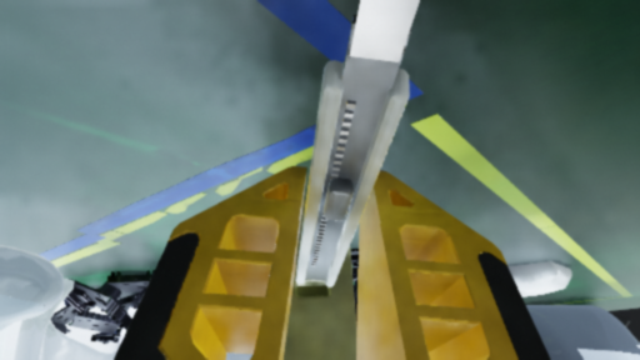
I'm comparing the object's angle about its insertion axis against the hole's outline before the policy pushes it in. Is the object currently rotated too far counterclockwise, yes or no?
No.
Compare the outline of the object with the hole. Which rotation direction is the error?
Clockwise
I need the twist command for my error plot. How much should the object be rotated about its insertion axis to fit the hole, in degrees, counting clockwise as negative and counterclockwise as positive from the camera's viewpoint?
8°
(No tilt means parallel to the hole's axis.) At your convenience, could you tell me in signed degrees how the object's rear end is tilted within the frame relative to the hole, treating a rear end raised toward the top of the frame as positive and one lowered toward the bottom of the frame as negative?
+6°
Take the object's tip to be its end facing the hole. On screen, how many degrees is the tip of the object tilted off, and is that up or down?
6°, down
